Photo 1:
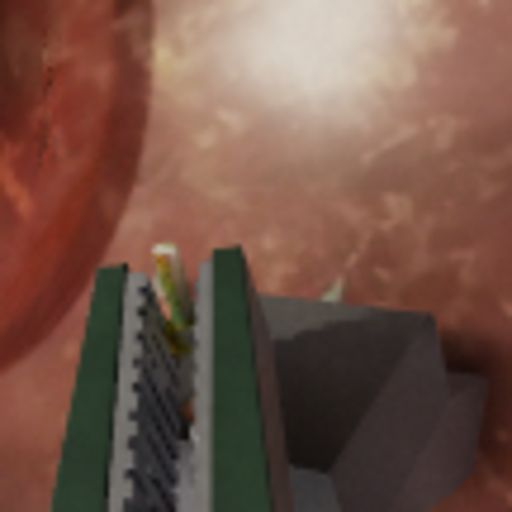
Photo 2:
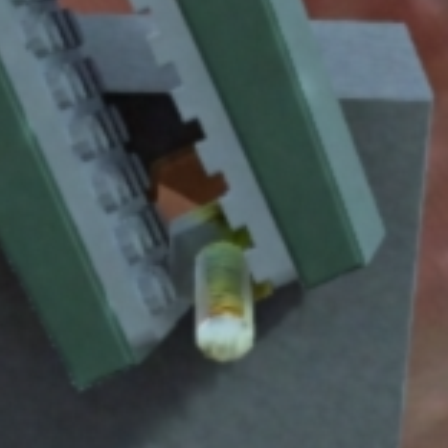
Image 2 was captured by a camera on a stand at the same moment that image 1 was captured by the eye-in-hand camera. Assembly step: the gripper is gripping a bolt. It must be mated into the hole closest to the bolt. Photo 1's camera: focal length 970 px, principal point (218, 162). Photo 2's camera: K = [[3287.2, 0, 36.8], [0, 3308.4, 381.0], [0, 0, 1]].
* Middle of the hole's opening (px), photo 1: (216, 405)
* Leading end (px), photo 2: (220, 247)

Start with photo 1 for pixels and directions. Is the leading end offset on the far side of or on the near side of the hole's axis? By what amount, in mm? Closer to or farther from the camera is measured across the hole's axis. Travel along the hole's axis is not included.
2 mm to the near side
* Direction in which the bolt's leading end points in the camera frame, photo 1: [0.26, 0.87, 0.42]
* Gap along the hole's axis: 14 mm
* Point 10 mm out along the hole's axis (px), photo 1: (200, 356)

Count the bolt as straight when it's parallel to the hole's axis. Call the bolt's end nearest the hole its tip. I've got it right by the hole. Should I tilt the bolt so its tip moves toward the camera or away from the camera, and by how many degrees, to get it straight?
Tip toward the camera, 2°
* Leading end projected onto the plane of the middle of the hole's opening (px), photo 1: (215, 412)
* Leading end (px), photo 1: (192, 341)
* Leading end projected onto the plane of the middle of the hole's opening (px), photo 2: (207, 180)
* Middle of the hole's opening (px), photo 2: (215, 198)
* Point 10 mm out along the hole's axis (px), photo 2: (225, 245)
